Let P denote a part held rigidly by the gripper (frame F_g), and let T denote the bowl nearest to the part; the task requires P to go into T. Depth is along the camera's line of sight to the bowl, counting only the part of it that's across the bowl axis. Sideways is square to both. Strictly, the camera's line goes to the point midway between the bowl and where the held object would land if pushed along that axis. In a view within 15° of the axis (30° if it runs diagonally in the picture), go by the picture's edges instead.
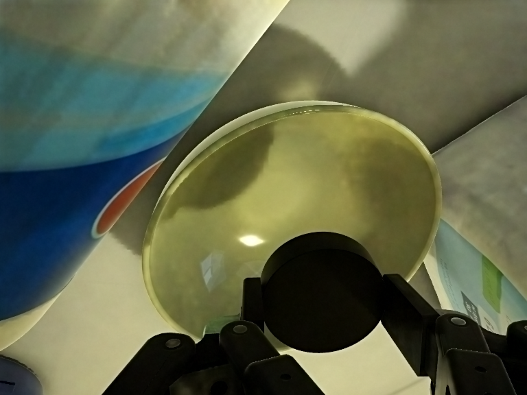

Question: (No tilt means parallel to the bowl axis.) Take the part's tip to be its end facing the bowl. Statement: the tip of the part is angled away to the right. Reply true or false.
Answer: true

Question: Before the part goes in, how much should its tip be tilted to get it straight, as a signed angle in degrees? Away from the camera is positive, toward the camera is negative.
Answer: -15°

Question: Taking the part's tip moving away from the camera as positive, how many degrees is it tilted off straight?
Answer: 15°

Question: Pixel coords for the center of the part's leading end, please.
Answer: x=318, y=283

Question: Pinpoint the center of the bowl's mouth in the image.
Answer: x=302, y=253

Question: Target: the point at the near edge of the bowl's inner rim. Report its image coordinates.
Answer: x=241, y=134

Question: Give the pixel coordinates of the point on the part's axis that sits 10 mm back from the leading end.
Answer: x=322, y=297

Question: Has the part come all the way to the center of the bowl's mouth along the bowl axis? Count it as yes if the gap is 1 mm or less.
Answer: no

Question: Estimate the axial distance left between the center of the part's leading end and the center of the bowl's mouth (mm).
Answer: 19.9 mm

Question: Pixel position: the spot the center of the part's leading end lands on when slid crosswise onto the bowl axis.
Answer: x=317, y=285

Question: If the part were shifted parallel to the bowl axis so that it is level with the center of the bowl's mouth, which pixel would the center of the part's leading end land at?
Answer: x=302, y=252
